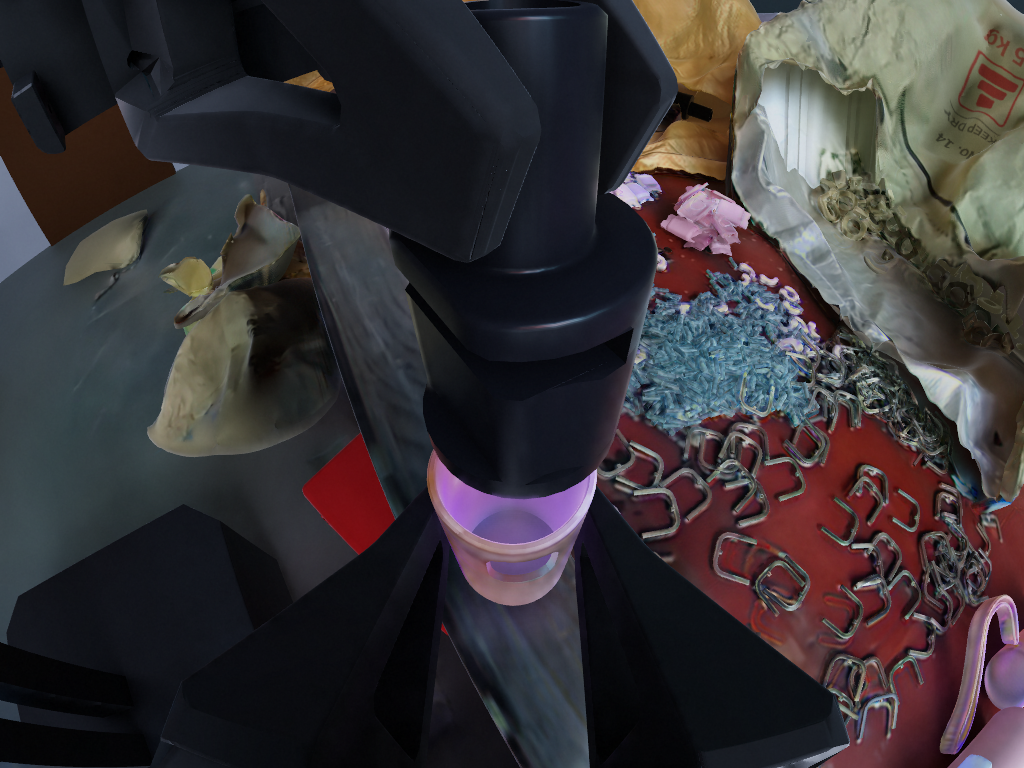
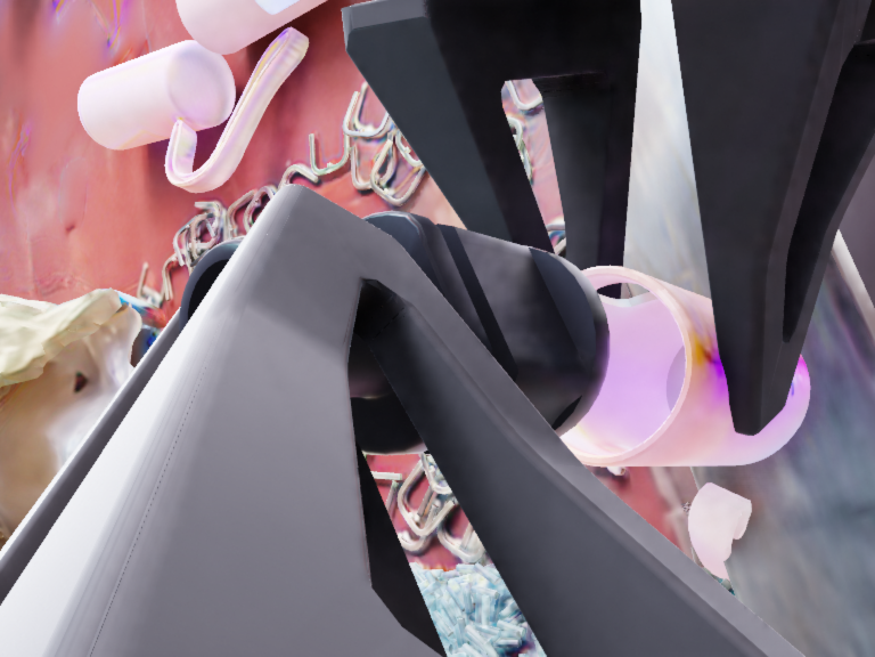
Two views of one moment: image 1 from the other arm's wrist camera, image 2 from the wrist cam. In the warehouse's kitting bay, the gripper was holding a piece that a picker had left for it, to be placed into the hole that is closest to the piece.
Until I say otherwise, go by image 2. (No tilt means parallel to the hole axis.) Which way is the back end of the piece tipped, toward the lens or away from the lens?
Toward the lens
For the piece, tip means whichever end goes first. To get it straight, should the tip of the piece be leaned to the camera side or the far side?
Lean it 2° to the camera side.
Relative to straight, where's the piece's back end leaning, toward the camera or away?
It's leaning toward the camera.
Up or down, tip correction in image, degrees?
Down 2°
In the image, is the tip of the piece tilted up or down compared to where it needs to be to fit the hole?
up
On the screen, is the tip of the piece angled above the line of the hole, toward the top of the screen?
Yes
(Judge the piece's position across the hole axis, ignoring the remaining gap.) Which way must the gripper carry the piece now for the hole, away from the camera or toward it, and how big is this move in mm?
Toward the camera, 2 mm.
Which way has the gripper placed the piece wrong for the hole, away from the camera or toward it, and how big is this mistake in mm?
Away from the camera, 2 mm.
